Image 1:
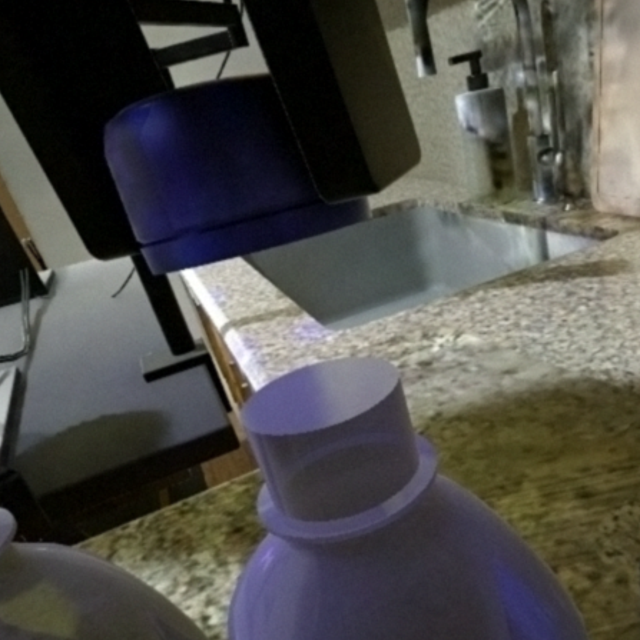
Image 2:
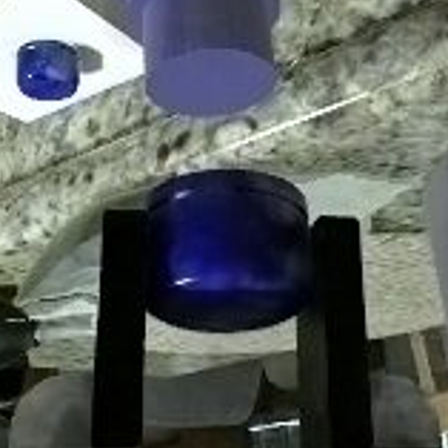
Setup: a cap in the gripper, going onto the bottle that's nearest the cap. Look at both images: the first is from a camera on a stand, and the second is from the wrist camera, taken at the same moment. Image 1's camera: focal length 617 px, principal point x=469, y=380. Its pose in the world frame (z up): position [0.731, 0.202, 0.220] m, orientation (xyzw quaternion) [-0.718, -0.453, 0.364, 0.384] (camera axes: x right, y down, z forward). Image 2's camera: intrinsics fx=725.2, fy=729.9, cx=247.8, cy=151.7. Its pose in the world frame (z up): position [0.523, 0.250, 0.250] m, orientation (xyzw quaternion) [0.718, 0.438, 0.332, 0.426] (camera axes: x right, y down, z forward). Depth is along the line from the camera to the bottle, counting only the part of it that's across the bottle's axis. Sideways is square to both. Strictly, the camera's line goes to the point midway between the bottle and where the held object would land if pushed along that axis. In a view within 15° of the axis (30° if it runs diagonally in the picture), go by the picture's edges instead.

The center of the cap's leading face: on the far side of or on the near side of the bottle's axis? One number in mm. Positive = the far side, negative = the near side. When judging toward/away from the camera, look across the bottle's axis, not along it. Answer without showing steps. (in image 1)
-2.3
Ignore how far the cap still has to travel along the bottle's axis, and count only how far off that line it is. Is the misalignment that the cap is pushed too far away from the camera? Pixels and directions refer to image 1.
No
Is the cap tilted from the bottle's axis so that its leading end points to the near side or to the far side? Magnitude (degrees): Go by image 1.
8° to the near side
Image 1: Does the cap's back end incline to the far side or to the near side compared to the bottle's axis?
far side
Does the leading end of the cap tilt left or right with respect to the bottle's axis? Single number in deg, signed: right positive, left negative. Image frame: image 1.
1
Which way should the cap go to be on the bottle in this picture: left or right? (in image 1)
right
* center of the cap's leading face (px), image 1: x=266, y=243
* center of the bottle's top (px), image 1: x=320, y=391
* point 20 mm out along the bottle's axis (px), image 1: x=282, y=273
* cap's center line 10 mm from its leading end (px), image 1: x=241, y=170
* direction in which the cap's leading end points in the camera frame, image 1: [0.23, 0.92, 0.32]
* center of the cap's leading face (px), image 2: x=224, y=210
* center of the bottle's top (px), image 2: x=211, y=85
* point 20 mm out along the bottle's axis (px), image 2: x=220, y=180
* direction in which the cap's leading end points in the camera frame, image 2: [-0.03, -0.85, 0.52]
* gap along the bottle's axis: 25.1 mm
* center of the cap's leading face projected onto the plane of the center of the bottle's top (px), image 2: x=213, y=91
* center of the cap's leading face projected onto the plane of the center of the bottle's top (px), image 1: x=317, y=398
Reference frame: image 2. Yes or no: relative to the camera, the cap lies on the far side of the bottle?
Yes
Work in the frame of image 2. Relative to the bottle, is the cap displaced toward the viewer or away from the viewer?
Away from the viewer
